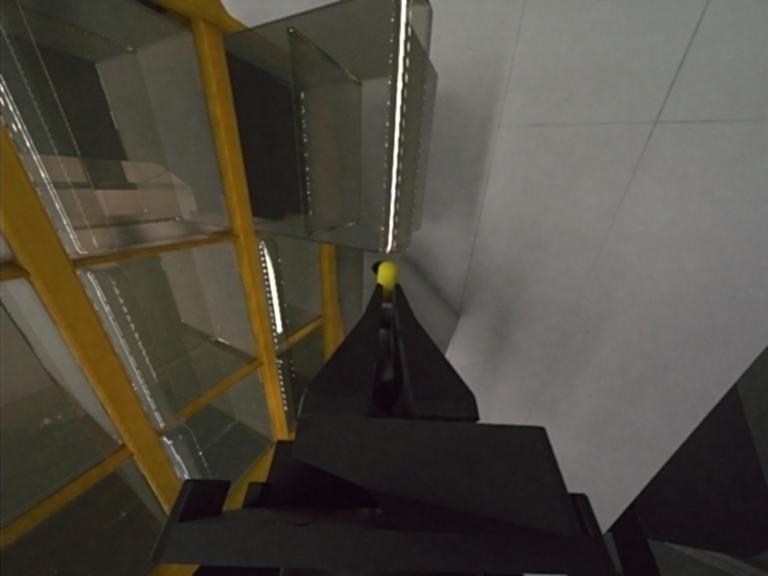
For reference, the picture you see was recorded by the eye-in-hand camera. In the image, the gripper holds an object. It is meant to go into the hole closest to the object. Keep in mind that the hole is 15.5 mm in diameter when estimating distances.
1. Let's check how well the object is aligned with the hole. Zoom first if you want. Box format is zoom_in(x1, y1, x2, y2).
zoom_in(330, 240, 430, 340)
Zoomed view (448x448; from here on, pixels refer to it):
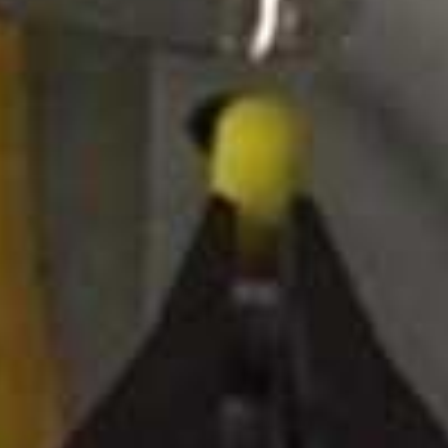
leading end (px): (254, 249)
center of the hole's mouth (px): (250, 349)
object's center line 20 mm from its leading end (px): (261, 134)
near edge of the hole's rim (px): (247, 394)
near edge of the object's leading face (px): (252, 286)
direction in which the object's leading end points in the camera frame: [-0.03, 0.71, 0.70]
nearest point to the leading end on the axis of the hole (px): (256, 265)
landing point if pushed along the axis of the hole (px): (249, 333)

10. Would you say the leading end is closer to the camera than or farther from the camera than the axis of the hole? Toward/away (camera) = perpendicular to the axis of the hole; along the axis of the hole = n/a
farther

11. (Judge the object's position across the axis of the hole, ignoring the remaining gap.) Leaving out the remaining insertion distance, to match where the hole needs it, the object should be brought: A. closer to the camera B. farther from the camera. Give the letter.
A

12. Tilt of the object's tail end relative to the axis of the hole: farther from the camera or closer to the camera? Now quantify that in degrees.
farther, 1°
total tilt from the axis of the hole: 1°
